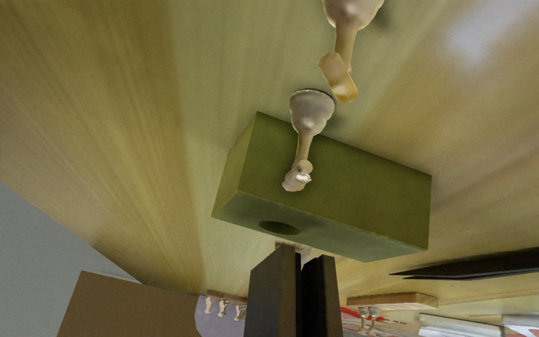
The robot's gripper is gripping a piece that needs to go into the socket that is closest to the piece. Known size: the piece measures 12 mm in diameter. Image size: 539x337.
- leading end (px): [294, 244]
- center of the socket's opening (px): [279, 228]
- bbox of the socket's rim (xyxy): [258, 221, 300, 235]
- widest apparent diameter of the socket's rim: 42 px
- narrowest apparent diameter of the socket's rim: 11 px
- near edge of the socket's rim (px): [279, 222]
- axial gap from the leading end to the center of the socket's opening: 5.0 mm
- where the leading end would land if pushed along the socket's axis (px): [296, 229]
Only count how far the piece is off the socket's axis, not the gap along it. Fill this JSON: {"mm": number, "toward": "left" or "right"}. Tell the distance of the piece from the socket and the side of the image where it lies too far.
{"mm": 5.7, "toward": "right"}
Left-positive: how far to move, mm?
5.7 mm
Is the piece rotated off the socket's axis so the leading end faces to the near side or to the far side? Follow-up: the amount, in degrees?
7.0° to the near side
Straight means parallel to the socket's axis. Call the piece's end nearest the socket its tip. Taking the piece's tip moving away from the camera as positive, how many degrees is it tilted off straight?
-7.0°
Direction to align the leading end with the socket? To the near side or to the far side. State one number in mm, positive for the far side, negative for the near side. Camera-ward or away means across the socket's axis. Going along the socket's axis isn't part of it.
2.8
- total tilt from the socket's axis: 7.0°
